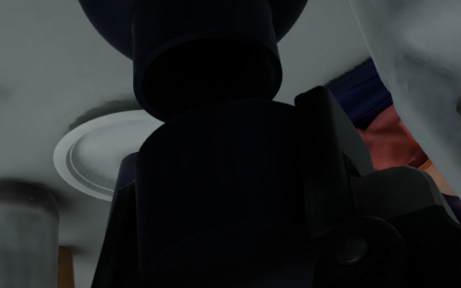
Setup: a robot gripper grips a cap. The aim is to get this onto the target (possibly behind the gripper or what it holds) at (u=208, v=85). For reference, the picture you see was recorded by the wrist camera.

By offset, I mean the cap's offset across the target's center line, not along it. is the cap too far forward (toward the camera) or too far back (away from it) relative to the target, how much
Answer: too far forward, 0.6 mm
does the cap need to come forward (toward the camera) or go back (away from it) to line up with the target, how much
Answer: back, 0.6 mm
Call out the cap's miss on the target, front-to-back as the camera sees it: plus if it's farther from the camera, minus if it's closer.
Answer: -0.6 mm
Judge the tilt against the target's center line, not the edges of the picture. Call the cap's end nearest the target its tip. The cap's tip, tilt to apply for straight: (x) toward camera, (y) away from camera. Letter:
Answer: x
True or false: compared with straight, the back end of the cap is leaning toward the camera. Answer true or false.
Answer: true
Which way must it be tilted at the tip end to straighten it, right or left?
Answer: right
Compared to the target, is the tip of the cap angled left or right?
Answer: Left.
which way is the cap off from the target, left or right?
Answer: right
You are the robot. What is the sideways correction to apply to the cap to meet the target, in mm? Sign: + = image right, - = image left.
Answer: -3.1 mm
